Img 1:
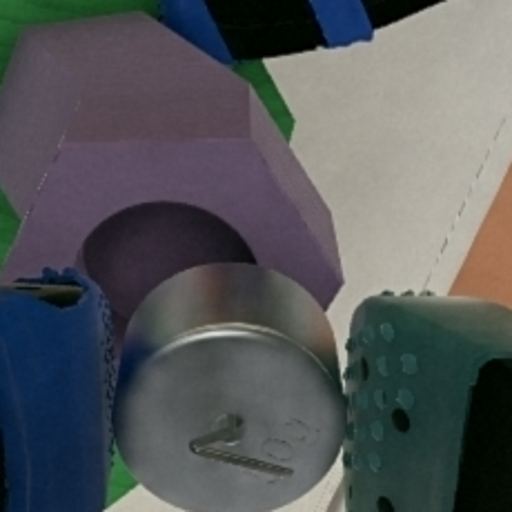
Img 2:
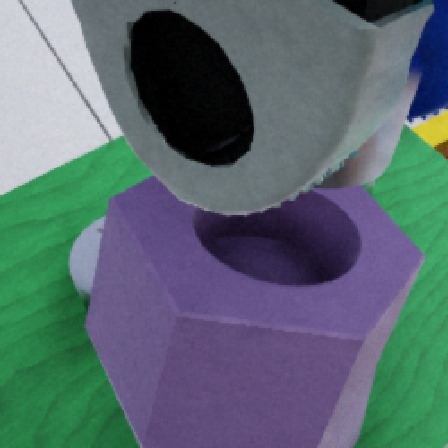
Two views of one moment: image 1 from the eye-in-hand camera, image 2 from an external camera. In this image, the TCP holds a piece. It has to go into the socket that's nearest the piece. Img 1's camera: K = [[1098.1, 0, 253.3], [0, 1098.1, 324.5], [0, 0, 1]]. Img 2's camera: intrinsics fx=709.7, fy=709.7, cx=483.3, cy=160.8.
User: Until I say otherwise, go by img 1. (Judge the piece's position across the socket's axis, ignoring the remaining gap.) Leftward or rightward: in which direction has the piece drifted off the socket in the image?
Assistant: Rightward
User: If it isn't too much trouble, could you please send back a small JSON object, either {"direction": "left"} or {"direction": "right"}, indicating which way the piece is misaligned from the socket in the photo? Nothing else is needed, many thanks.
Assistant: {"direction": "right"}
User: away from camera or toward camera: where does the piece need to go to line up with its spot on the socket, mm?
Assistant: away from camera, 2.7 mm
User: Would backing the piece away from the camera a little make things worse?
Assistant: No
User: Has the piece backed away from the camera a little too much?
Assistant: No
